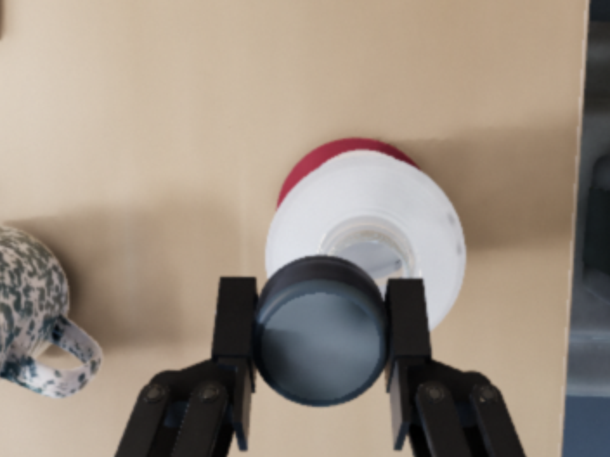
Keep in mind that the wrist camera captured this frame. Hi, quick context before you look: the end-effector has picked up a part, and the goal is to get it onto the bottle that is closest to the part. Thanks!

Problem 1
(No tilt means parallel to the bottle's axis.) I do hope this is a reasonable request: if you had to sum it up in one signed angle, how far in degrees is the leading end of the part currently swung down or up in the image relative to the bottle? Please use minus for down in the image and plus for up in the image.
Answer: +8°
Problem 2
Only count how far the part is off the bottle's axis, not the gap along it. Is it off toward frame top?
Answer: No
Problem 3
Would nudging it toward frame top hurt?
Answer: No
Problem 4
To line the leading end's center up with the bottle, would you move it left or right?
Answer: Right
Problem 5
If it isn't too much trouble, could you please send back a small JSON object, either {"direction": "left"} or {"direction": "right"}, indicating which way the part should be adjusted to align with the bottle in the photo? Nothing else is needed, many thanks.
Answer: {"direction": "right"}
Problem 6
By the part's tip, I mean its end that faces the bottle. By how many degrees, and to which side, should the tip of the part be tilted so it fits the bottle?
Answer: 3° to the right
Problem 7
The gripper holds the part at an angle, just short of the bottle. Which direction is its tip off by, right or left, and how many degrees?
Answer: Left, 3 degrees
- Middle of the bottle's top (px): (366,281)
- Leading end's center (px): (320,315)
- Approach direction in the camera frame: [0.04, -0.18, 0.98]
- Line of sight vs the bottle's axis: 12°
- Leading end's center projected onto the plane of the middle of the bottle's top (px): (325,291)
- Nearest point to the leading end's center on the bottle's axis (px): (368,303)
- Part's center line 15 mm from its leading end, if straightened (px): (316,333)
